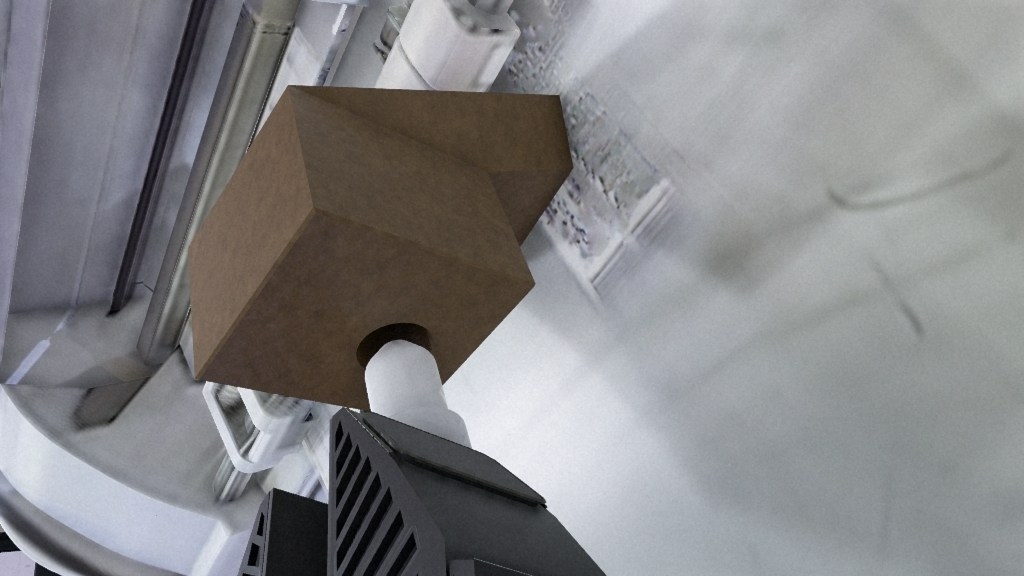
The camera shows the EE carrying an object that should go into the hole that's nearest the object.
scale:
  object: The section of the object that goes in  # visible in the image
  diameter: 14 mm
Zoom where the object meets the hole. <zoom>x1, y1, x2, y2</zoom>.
<zoom>310, 240, 520, 450</zoom>
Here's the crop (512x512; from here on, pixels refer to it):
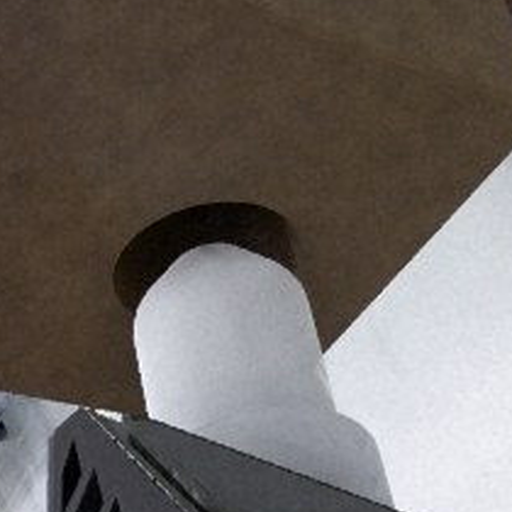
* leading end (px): (209, 267)
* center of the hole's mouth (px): (207, 265)
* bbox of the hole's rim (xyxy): [112, 201, 300, 325]
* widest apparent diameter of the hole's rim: 192 px
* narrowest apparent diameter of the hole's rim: 118 px
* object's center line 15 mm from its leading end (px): (243, 413)
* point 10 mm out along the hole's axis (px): (231, 357)
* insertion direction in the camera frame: [-0.29, -0.71, 0.64]
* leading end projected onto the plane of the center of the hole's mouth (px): (196, 217)
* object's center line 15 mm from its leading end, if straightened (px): (248, 415)

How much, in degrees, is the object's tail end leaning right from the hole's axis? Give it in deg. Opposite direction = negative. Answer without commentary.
-1

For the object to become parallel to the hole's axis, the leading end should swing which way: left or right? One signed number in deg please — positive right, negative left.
-1

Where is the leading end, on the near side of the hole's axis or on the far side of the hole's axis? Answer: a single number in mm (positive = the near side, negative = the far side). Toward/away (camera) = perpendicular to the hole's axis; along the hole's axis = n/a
6.6

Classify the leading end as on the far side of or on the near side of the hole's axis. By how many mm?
near side, 6.6 mm
